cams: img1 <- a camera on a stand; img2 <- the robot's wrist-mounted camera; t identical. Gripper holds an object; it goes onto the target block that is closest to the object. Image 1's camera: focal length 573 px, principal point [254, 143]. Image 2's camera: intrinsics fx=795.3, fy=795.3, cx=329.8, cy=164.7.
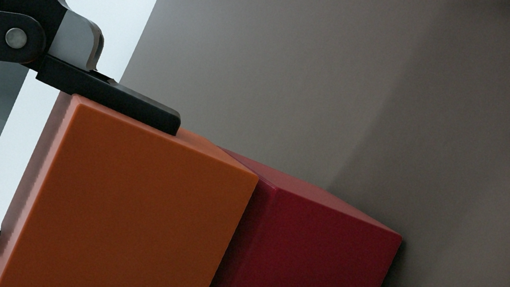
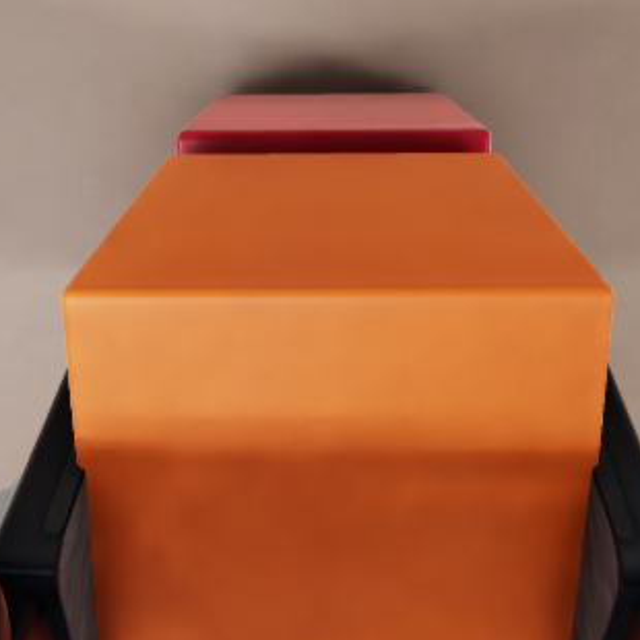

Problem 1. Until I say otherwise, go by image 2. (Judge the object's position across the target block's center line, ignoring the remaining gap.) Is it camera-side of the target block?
No.
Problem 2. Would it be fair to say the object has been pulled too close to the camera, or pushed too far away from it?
pushed
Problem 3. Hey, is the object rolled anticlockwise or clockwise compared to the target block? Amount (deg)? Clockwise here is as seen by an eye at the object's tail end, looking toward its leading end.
Clockwise, 0.1 degrees
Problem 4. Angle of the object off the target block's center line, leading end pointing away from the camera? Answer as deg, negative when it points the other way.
-3.3
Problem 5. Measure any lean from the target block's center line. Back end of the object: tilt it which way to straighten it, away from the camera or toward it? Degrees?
Toward the camera, 3.3°
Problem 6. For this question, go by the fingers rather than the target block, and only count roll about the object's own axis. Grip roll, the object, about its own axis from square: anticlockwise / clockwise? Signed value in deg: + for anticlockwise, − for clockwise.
1.4
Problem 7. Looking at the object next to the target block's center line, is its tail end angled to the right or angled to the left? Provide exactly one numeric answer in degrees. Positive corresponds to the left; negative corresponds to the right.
0.6
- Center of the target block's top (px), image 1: [207, 236]
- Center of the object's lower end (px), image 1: [196, 229]
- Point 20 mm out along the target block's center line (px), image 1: [146, 216]
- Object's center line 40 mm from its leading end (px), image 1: [67, 185]
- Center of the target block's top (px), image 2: [334, 281]
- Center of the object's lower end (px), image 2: [334, 305]
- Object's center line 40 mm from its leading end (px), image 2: [337, 467]
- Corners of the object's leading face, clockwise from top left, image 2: [167, 152], [501, 151], [485, 443], [184, 445]
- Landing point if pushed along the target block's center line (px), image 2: [334, 299]
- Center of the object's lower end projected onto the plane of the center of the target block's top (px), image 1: [204, 231]
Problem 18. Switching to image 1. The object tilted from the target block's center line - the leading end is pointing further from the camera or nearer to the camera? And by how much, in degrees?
Nearer, 3.1 degrees
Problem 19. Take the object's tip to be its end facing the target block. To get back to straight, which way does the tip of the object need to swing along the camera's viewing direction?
Away from the camera
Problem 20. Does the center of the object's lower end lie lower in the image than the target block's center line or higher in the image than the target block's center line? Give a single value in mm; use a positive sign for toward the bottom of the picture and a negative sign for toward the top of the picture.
-0.9
